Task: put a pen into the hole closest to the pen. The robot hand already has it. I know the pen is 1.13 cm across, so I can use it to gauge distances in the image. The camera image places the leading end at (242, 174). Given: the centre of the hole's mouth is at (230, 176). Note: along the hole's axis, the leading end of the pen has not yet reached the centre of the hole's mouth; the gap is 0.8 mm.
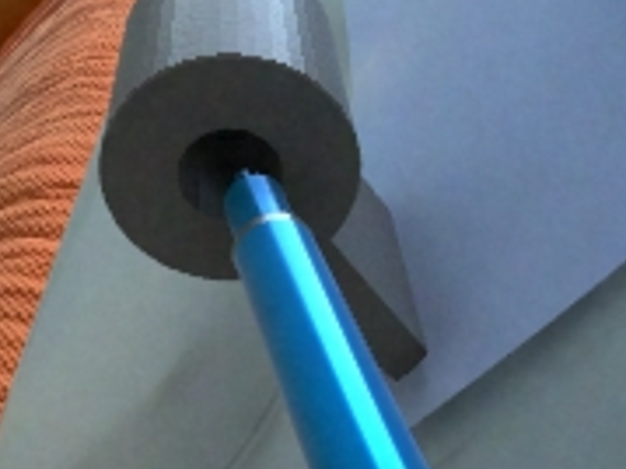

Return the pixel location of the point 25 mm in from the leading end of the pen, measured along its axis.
(276, 255)
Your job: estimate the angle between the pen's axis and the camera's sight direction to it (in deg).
28.0
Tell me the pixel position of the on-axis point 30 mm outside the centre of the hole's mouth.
(233, 290)
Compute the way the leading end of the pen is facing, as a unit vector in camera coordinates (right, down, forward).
[-0.28, -0.26, 0.92]
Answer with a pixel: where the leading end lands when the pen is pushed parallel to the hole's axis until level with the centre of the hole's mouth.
(242, 171)
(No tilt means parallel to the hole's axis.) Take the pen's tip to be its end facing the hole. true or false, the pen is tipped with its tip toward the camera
false
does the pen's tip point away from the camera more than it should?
yes
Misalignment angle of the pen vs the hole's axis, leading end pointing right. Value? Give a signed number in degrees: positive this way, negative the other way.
-8.9
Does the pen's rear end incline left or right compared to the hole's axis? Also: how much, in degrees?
8.9° right
